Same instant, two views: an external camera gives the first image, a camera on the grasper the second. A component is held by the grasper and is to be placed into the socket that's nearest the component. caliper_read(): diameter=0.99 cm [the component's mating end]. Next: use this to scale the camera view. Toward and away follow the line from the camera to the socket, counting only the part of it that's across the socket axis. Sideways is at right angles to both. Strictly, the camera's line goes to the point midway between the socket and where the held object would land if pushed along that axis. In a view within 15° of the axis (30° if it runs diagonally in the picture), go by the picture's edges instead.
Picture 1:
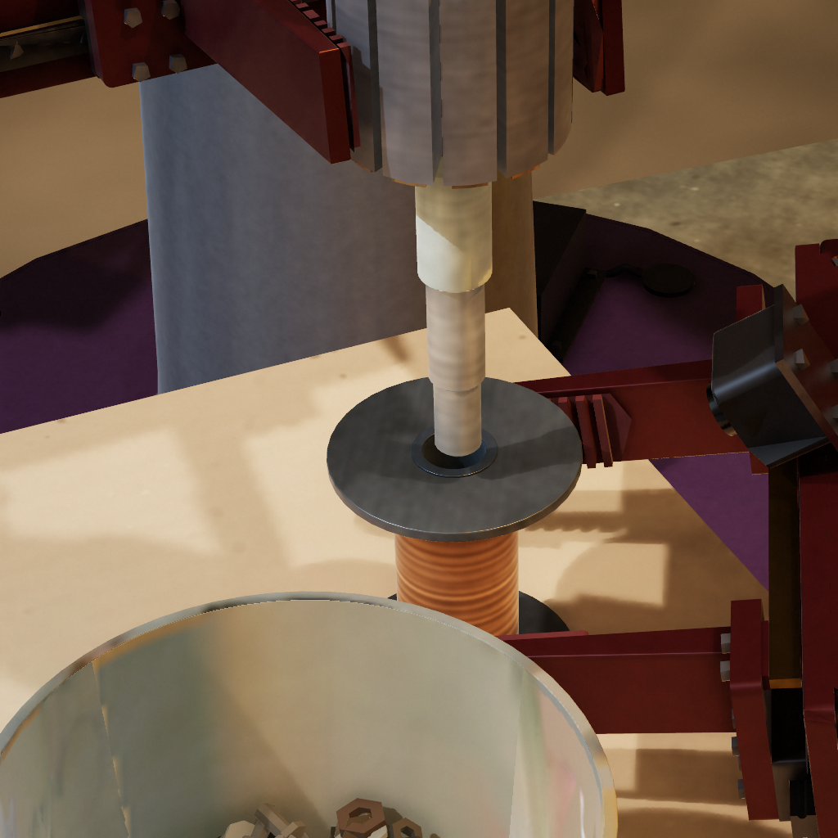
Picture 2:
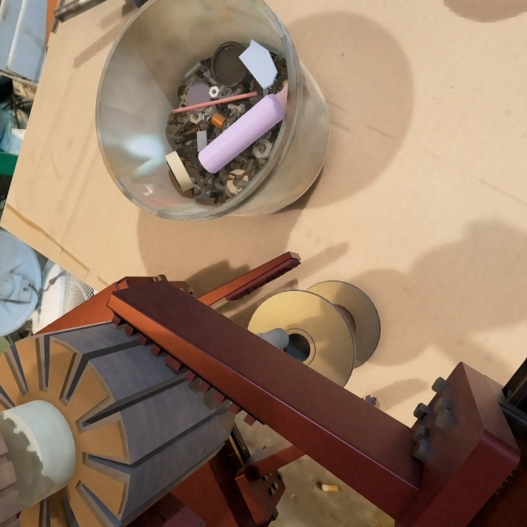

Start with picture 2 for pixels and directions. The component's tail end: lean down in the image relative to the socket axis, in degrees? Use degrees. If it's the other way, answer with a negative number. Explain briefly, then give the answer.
Leading end at [279, 338]
50 mm back along its center line: [223, 364]
If it were straight, that would be at [224, 365]
The difference has a component of 1.9 px up in the image
At about 2.83 px/mm, that's 1.9 / 2.83 = 0.7 mm
Its tail end leans asin(0.7 / 50) = 1° that way, so its leading end points down in the image
Answer: -1
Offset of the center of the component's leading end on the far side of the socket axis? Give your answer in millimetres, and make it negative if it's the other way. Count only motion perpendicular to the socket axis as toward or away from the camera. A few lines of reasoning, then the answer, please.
Picture 2: leading end at [279, 338], socket at [296, 348]
Picture 1: leading end at [458, 444], socket at [454, 448]
Let g be the gap along the axis, d the offset away from picture 2's camera, and s the offset downward in picture 2
s ≈ -7.7 mm
In picture 2 it looks 4.2 mm out along the axis: 0.43 g + 0.9 d + 0.04 s = 4.2
In picture 1 it looks 0.8 mm out along the axis: 0.79 g - 0.06 d + 0.62 s = 0.8
Solving: g = 7.2 mm, d = 1.6 mm
Answer: 1.6
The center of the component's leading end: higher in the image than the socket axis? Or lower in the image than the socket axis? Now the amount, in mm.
higher, 7.7 mm
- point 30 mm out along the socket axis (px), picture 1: [451, 335]
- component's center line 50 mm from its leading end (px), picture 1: [454, 249]
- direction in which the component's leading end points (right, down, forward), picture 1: [0.02, 0.78, 0.62]
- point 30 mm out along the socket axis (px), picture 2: [269, 364]
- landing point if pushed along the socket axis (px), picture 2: [285, 335]
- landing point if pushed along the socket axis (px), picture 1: [458, 471]
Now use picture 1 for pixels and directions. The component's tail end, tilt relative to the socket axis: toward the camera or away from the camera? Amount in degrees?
toward, 1°
